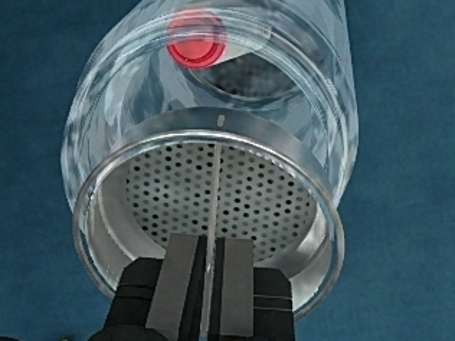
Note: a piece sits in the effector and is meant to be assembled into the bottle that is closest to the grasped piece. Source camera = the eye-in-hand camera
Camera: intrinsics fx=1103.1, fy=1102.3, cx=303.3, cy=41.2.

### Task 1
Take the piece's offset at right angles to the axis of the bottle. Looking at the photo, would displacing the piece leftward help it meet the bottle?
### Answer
Yes
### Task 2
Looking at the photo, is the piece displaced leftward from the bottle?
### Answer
No
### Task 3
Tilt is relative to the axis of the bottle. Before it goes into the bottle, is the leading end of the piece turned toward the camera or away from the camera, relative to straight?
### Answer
toward
